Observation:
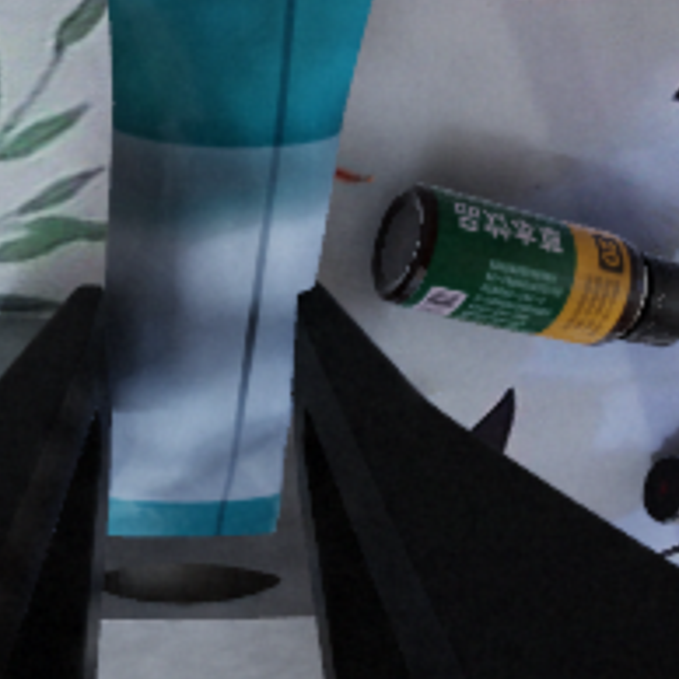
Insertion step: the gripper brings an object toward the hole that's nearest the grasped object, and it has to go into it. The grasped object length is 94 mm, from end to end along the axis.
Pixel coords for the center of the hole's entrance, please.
[184, 583]

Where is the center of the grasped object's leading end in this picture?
[185, 534]

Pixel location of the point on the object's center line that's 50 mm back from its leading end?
[213, 283]

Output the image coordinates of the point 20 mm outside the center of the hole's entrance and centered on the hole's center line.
[192, 506]

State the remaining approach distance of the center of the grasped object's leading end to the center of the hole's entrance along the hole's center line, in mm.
16.8 mm

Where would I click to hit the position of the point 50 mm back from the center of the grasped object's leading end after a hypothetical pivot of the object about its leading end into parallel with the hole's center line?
[213, 260]

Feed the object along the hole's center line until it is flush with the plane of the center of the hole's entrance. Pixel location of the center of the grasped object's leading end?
[179, 597]

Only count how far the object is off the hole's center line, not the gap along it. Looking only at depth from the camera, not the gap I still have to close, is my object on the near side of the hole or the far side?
It's on the near side.

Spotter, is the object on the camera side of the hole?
Yes

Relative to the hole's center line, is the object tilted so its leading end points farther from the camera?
yes

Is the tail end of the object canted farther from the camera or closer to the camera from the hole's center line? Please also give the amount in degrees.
closer, 5 degrees
